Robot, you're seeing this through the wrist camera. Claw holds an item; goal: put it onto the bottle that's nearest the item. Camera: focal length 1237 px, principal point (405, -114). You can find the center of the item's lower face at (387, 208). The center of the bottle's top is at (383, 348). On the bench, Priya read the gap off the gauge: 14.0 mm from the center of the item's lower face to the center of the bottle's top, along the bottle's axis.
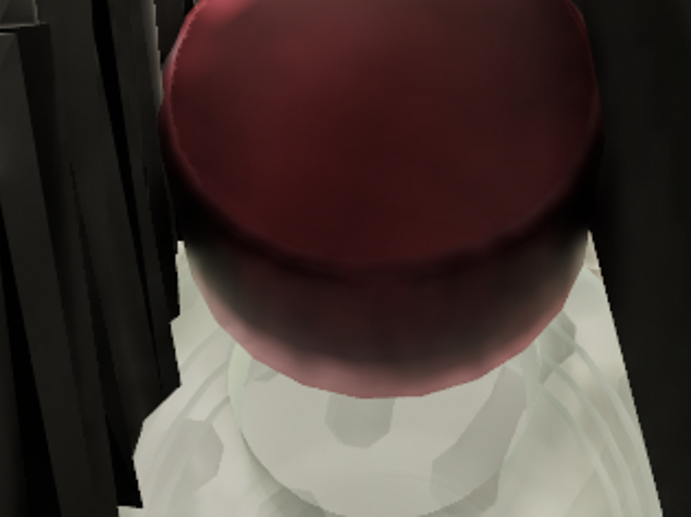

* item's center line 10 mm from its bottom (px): (383, 113)
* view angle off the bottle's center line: 19°
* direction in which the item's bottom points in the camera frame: [0.01, 0.73, 0.69]
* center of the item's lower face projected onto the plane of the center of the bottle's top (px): (389, 292)
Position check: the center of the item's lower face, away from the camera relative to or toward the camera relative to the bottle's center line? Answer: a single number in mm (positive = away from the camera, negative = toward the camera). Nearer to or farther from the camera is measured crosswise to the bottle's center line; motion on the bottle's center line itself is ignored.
3.9
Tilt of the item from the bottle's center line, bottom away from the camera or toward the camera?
toward
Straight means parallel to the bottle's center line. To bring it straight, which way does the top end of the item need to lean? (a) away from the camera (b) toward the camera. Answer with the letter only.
b
